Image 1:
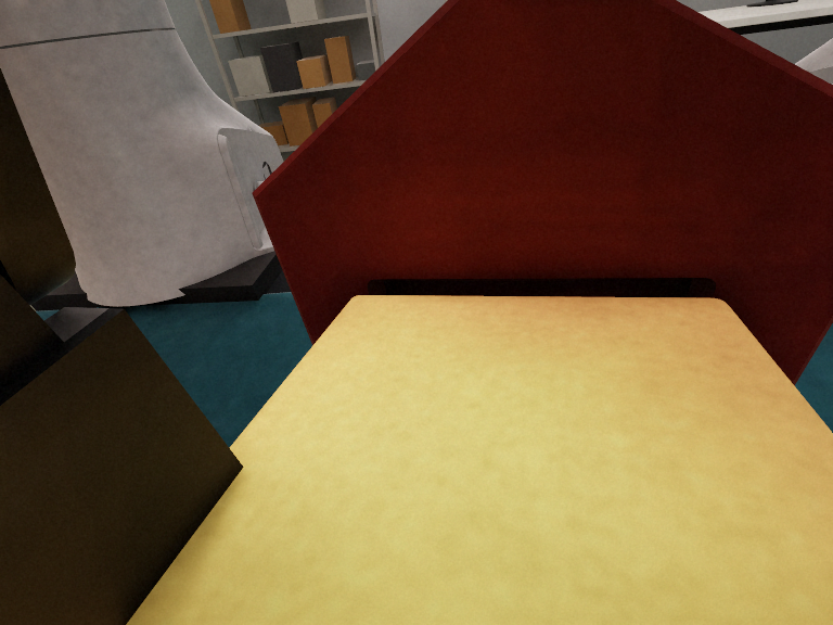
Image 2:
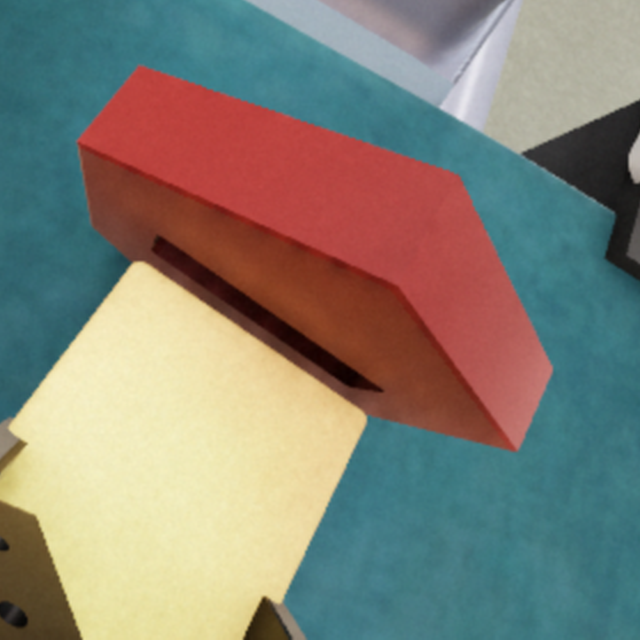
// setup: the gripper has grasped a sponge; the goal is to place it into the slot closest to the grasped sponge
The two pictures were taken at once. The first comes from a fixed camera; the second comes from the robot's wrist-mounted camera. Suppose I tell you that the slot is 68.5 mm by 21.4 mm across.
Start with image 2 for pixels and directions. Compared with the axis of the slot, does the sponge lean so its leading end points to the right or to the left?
Left
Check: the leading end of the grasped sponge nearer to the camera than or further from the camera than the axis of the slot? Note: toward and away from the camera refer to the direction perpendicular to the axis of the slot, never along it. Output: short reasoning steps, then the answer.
Image 2: leading end at (245, 342), slot at (263, 318)
Image 1: leading end at (516, 337), slot at (522, 320)
Let g be the gap along the axis, d the offset away from image 2's camera, and s the offset to the right in image 2
s ≈ -0.6 mm
In image 2 it looks 7.6 mm out along the axis: 0.98 g + 0.21 d = 7.6
In image 1 it looks 3.6 mm out along the axis: 0.62 g + 0.77 d - 0.17 s = 3.6
Solving: g = 8.2 mm, d = -2.1 mm
So: Nearer
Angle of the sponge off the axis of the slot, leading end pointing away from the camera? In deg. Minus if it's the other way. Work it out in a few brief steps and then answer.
If it were straight, the sponge would be seen about 81° from end-on
It's seen about 74° from end-on
Its back end leans 81 - 74 = 7° nearer to the camera, so its leading end points further from the camera
So: +7
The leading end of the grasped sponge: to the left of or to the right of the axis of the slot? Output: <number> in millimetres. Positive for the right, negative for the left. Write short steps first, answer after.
Leading end at (245, 342), slot at (263, 318)
Gap along the axis ≈ 8.2 mm
Pushed straight in, it lands at (262, 315)
Its miss has a component of 2.3 px to the left
Scale that way ≈ 3.9 px/mm
Offset = 2.3 / 3.9 = 0.6 mm
So: -0.6
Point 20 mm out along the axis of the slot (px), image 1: (520, 389)
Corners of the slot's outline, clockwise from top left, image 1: (365, 279), (719, 277), (688, 363), (383, 349)
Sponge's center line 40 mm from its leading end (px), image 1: (508, 528)
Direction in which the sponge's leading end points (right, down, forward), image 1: [0.23, -0.50, 0.83]
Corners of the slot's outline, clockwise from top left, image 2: (157, 233), (388, 393), (348, 387), (150, 250)
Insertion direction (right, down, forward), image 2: [0.53, -0.81, 0.26]
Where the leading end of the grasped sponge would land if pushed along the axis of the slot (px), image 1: (517, 313)
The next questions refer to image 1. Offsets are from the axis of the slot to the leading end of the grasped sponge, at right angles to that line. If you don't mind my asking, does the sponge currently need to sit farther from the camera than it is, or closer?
farther
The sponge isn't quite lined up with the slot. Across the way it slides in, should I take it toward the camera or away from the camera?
away
